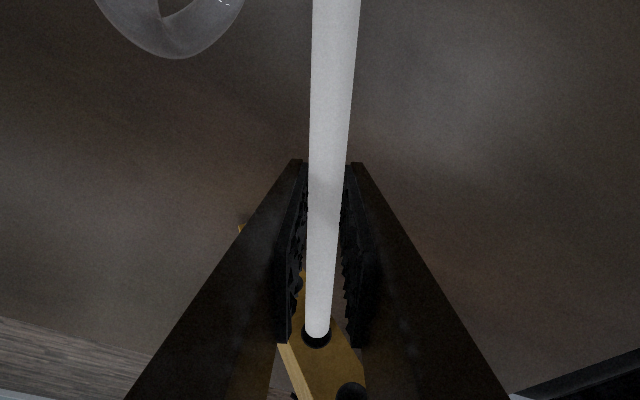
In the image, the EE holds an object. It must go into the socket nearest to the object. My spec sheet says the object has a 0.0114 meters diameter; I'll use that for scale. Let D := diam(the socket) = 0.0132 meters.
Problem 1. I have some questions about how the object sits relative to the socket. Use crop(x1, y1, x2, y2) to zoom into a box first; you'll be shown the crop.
crop(270, 260, 390, 380)
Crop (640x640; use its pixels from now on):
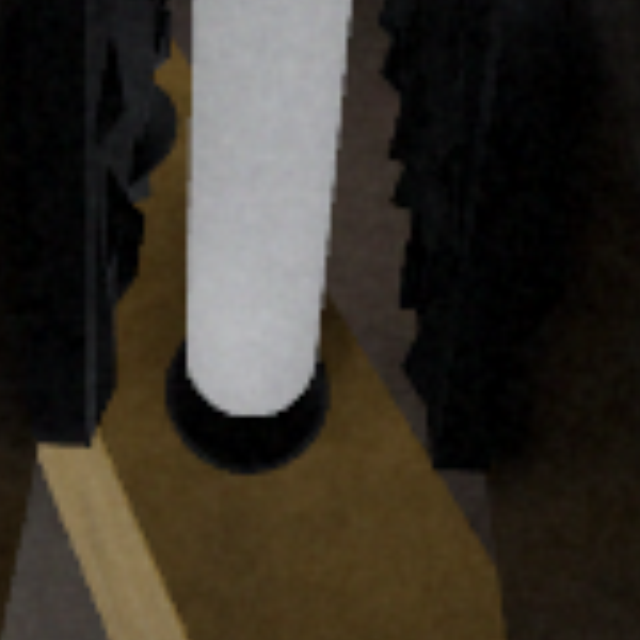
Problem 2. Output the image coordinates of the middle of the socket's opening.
(247, 388)
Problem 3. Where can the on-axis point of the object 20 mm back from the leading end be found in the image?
(259, 209)
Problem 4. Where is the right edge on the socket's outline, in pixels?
(322, 393)
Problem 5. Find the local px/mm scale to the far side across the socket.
11.3
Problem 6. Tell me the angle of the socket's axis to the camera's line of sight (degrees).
27.8
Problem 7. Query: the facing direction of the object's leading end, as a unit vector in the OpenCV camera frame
[-0.04, 0.86, 0.52]
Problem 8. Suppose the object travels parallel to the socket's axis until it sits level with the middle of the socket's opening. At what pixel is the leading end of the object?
(249, 370)
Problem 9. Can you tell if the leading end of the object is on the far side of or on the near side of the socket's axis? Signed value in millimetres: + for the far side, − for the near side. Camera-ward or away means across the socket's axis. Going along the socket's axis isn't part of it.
+1.6
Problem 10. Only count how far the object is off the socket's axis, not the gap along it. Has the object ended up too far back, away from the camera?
Yes
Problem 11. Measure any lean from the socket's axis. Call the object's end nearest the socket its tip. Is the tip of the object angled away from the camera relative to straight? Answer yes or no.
no
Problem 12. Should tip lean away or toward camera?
away
